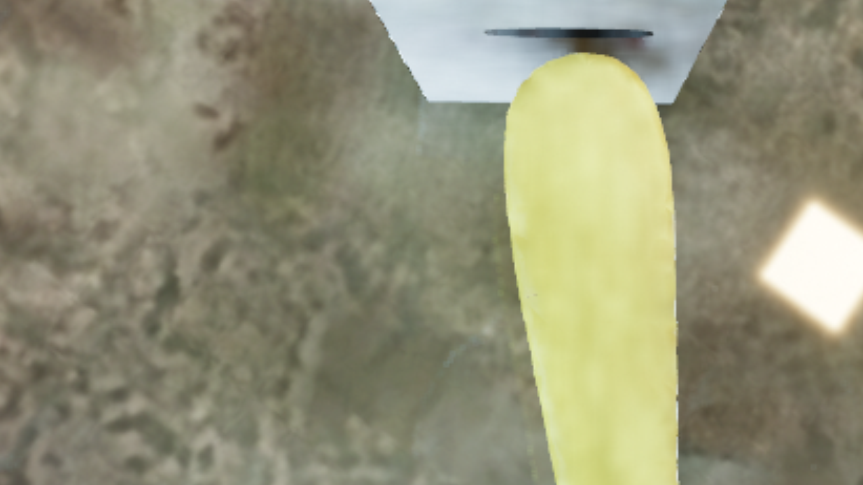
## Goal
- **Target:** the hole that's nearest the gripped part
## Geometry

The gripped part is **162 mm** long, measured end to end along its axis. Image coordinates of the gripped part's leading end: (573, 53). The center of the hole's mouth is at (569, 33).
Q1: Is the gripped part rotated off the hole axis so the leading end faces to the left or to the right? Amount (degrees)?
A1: 8° left
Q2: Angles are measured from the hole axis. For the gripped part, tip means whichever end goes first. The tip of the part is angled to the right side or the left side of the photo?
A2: It is angled to the left side.
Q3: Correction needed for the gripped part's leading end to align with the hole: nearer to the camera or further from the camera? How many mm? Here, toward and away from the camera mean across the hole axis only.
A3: 0 mm
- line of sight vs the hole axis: 77°
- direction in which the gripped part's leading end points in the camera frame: [-0.12, -0.98, 0.13]
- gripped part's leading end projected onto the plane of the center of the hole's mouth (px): (574, 33)
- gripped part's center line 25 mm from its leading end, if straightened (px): (572, 238)
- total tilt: 8°
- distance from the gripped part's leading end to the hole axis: 1 mm
